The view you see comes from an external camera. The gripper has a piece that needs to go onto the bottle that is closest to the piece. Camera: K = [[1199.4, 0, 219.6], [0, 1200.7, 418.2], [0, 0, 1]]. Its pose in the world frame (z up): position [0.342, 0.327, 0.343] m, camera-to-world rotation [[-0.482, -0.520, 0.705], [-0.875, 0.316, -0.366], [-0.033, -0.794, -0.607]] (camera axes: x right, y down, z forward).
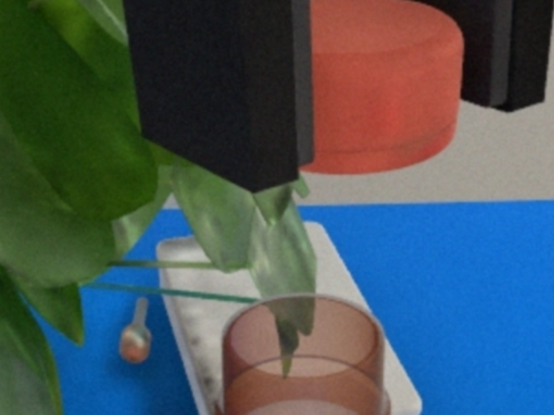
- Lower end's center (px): [346, 132]
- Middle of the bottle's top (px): [302, 335]
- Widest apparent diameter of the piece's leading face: 215 px
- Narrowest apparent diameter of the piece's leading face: 82 px
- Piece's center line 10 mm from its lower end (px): [348, 60]
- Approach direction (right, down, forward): [0.03, 0.79, 0.61]
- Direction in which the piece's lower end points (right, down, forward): [0.05, 0.82, 0.57]
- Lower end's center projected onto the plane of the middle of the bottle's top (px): [340, 333]

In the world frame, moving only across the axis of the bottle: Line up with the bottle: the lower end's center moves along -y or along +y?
+y

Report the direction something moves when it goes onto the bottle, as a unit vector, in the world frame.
[0.00, 0.00, -1.00]

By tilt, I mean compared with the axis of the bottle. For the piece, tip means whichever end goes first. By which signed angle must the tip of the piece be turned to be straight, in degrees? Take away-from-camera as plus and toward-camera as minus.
+2°

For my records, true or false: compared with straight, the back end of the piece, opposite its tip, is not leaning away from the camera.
False

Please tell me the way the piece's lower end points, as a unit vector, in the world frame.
[-0.04, 0.01, -1.00]

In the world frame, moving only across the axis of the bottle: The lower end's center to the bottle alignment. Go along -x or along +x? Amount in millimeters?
+x, 3 mm

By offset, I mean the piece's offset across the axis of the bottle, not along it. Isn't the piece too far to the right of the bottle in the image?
Yes

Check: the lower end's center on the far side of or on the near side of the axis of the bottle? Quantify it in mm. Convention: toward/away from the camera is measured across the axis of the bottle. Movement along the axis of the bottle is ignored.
Far side, 1 mm
